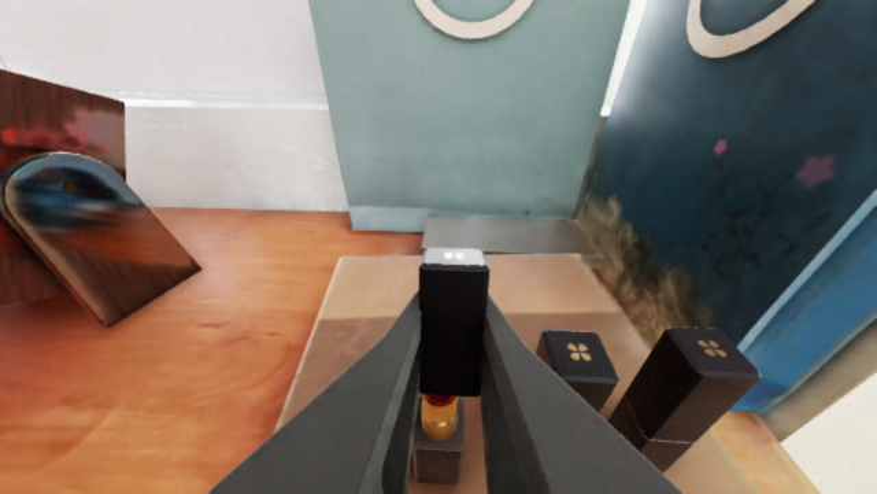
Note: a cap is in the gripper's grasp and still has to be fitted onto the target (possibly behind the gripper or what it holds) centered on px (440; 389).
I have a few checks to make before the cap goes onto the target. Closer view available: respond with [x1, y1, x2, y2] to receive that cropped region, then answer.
[330, 220, 550, 440]
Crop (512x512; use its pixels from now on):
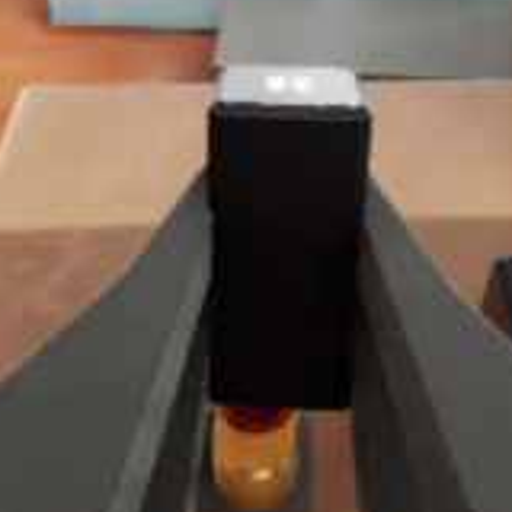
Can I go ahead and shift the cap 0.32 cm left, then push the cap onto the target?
Not yet. Tilt the cap's top 19 degrees to the near side, pivoting on its bottom. Then make that move, and slide it straight on.
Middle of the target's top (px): (256, 393)
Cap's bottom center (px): (279, 359)
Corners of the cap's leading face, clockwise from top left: (217, 315), (342, 320), (353, 412), (203, 404)
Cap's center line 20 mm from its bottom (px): (283, 241)
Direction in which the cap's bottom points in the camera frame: [-0.02, 0.97, 0.26]
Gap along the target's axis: 0.95 cm
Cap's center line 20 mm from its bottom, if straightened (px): (284, 271)
